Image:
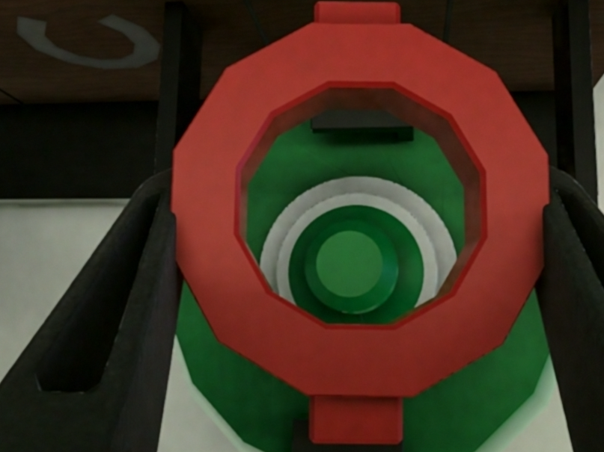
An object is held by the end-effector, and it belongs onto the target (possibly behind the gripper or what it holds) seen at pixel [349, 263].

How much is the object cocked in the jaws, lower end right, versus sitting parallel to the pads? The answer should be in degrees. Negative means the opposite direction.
-1
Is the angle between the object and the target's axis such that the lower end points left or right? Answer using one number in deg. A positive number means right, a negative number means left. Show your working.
Lower end at x=355, y=215
10 mm back along its center line: x=359, y=206
If it were straight, that would be at x=351, y=204
The difference has a component of 8.2 px right
At about 5.91 px/mm, that's 8.2 / 5.91 = 1.4 mm
Its top leans asin(1.4 / 10) = 8° that way, so its lower end points left
=> -8
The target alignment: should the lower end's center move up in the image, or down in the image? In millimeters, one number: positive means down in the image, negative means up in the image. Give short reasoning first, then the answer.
Lower end at x=355, y=215, target at x=349, y=263
Gap along the axis ≈ 19.9 mm
Pushed straight on, it lands at x=362, y=231
Its miss has a component of 31.4 px up in the image
Scale that way ≈ 4.69 px/mm
Offset = 31.4 / 4.69 = 6.7 mm
=> +6.7
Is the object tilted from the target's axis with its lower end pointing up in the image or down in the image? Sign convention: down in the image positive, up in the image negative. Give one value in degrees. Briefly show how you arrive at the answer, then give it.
Lower end at x=355, y=215
10 mm back along its center line: x=359, y=206
If it were straight, that would be at x=351, y=204
The difference has a component of 1.4 px down in the image
At about 5.8 px/mm, that's 1.4 / 5.8 = 0.2 mm
Its top leans asin(0.2 / 10) = 1° that way, so its lower end points up in the image
=> -1
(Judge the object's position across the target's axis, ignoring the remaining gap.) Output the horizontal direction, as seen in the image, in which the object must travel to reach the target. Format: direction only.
left
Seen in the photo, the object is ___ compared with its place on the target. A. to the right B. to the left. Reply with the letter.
A
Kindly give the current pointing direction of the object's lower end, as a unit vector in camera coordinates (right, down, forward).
[-0.01, 0.14, 0.99]
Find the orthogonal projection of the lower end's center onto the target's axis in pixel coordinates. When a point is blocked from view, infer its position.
x=340, y=251
